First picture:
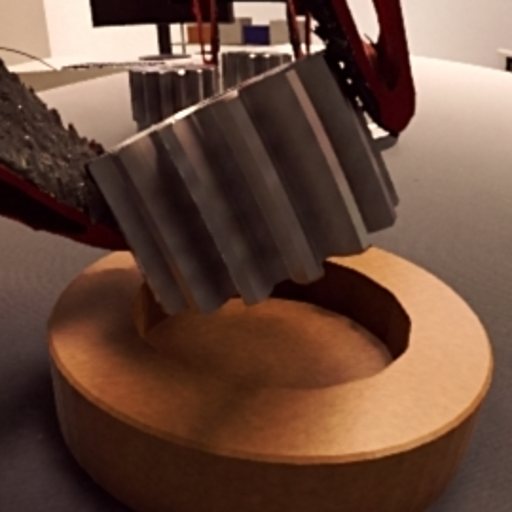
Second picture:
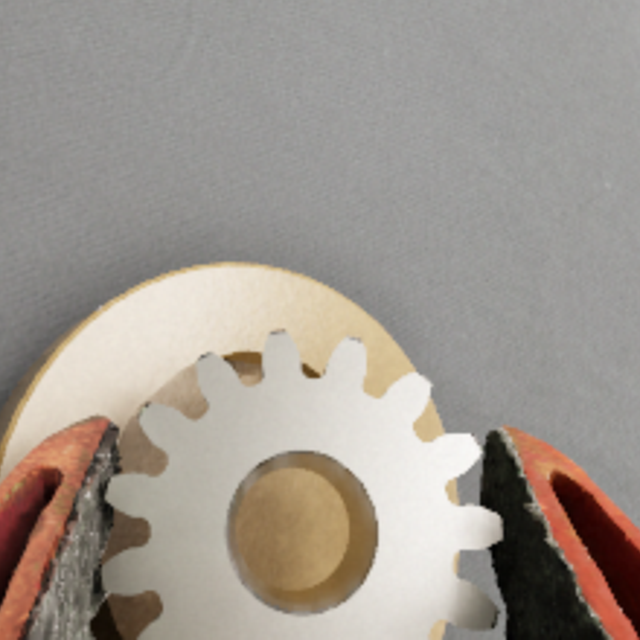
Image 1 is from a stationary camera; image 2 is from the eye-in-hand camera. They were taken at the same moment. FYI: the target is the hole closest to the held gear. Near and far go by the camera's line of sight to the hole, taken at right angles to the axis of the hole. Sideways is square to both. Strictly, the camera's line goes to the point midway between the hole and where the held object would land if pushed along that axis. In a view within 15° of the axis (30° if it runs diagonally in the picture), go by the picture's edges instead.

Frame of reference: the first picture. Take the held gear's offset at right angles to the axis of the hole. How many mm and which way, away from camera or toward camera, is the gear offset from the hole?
0.8 mm toward the camera.
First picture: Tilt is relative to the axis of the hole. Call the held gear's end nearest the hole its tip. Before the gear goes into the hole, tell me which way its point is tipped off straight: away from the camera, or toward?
Toward
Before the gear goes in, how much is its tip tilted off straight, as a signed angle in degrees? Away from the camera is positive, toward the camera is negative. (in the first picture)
-5°
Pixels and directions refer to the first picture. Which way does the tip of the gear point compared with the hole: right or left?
Right
